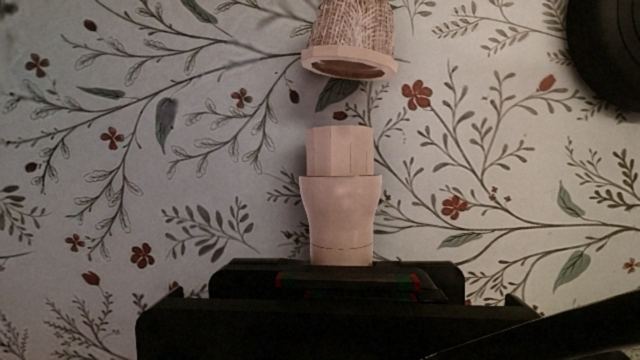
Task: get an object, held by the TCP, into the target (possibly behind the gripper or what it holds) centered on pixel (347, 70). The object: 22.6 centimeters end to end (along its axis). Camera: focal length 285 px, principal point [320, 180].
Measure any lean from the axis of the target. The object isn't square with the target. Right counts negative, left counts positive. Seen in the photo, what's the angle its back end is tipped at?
-9°
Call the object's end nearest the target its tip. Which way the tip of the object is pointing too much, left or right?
It points too much to the left.
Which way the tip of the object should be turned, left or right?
It should be turned to the right.
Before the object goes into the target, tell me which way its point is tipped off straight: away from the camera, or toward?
Away
